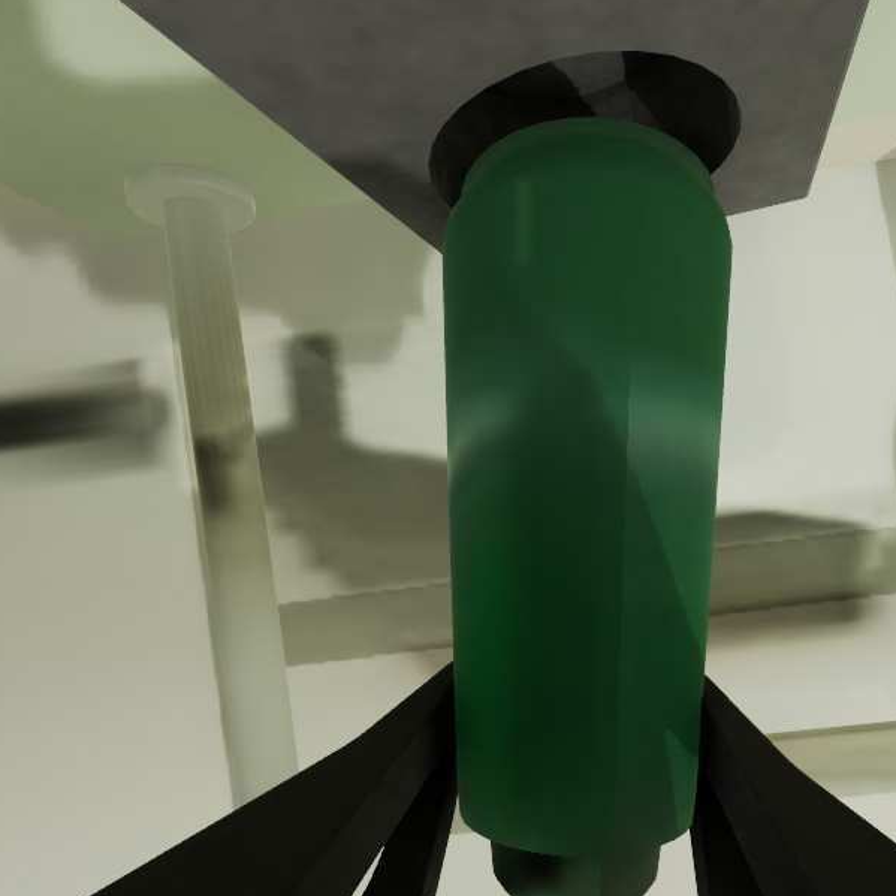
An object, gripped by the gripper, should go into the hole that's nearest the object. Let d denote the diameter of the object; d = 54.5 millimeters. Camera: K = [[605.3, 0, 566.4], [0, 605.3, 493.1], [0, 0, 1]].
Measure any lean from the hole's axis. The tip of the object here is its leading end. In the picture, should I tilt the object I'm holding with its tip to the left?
Yes
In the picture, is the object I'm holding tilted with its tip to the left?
No
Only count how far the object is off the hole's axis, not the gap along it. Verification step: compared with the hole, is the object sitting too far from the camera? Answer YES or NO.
YES
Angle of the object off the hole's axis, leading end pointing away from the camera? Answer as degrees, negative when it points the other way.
10
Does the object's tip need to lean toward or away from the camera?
It needs to lean toward the camera.
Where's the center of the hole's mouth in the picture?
(583, 164)
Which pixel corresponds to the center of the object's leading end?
(587, 212)
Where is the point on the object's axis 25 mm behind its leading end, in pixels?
(584, 332)
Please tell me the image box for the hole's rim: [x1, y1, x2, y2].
[429, 51, 740, 232]
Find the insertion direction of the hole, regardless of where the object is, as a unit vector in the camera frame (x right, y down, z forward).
[-0.13, -0.99, 0.00]
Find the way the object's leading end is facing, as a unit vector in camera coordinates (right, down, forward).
[0.02, -0.99, 0.16]
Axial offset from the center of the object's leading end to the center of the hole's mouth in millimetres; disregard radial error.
5.4 mm
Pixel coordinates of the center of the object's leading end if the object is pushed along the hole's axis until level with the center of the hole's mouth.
(583, 185)
